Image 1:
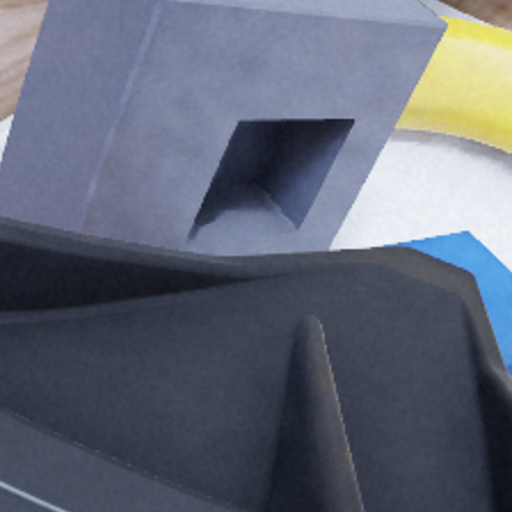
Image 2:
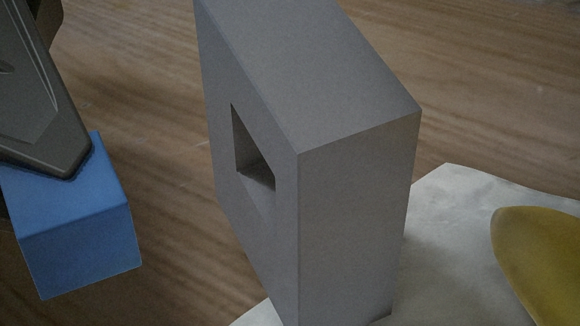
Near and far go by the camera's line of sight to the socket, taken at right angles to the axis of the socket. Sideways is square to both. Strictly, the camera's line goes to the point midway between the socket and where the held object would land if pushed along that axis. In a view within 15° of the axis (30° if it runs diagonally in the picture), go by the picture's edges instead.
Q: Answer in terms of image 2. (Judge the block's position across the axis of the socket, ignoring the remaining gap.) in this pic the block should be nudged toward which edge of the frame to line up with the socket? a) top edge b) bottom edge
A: b
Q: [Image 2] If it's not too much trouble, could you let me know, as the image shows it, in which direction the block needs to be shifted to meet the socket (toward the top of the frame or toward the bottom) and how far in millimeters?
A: Toward the bottom of the frame, 5.6 mm
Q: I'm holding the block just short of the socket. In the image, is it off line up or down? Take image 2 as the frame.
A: up
